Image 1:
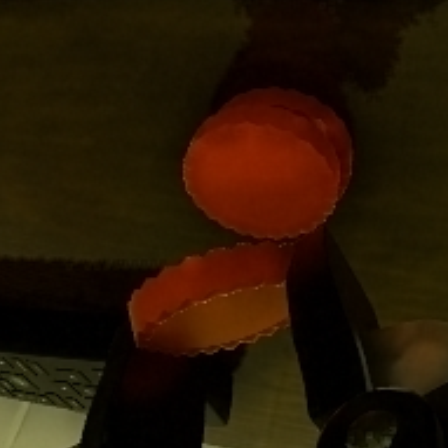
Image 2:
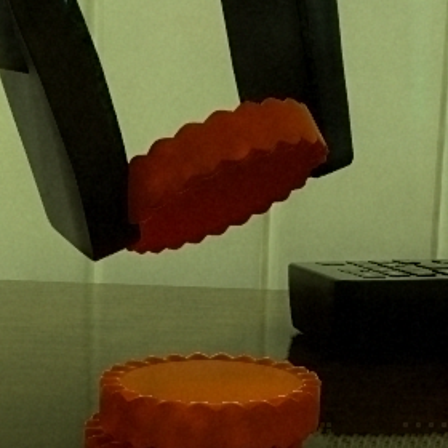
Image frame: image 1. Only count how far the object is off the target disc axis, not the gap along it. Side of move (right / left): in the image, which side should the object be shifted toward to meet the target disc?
Right
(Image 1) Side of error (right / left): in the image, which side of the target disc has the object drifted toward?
Left
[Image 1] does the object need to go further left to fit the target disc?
no
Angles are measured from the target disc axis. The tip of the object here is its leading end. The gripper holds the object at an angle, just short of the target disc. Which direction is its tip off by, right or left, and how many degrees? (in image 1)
Left, 30.9 degrees
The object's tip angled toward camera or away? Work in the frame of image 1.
toward
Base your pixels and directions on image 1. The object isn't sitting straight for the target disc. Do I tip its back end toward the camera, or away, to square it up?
Toward
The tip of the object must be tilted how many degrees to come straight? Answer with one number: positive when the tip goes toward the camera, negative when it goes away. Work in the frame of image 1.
-8.5°
